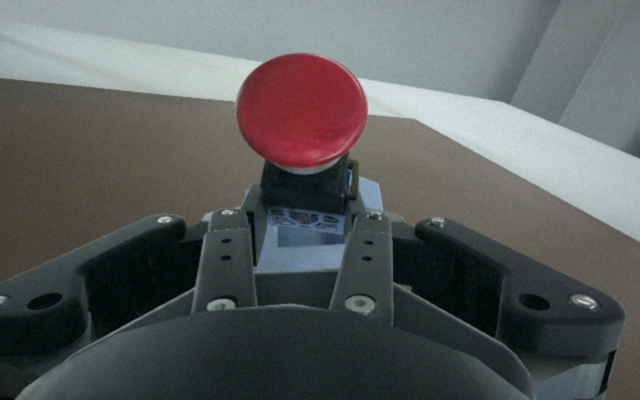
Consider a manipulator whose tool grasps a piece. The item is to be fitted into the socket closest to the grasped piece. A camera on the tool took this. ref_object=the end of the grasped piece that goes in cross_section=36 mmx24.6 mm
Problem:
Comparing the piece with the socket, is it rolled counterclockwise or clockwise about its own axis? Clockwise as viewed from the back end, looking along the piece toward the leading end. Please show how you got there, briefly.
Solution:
Across its leading end, its midline runs from (272, 203) to (345, 213)
Matched to the socket, that would run from (271, 210) to (346, 206)
So it's rolled about 11° clockwise
=> clockwise
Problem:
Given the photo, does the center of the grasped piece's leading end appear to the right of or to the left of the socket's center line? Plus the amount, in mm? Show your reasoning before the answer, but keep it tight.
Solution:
Leading end at (308, 208), socket at (313, 219)
Gap along the axis ≈ 15.1 mm
Pushed straight in, it lands at (310, 225)
Its miss has a component of 3.1 px left
Scale that way ≈ 1.97 px/mm
Offset = 3.1 / 1.97 = 1.6 mm
=> 1.6 mm left
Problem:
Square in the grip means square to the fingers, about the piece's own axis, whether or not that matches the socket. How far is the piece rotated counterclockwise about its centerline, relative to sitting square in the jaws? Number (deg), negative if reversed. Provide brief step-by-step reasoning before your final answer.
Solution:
Across its leading end, its midline runs from (272, 203) to (345, 213)
Square in the fingers, that would run from (271, 209) to (346, 207)
So it's rolled about 10° clockwise
=> -10
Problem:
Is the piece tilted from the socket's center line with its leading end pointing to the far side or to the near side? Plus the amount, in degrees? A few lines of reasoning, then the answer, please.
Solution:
If it were straight, the piece would be seen about 34° from end-on
It's seen about 24° from end-on
Its back end leans 34 - 24 = 10° to the near side, so its leading end points to the far side
=> 10° to the far side
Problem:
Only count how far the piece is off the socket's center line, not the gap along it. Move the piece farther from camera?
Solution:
Yes
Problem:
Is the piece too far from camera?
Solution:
No
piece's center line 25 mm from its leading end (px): (306, 184)
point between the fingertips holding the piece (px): (304, 205)
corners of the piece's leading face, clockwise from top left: (277, 183), (348, 191), (343, 235), (267, 225)
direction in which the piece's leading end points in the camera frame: [0.02, 0.42, 0.91]
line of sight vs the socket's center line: 32°
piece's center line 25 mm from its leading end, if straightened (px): (305, 175)
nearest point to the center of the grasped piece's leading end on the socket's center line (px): (311, 202)
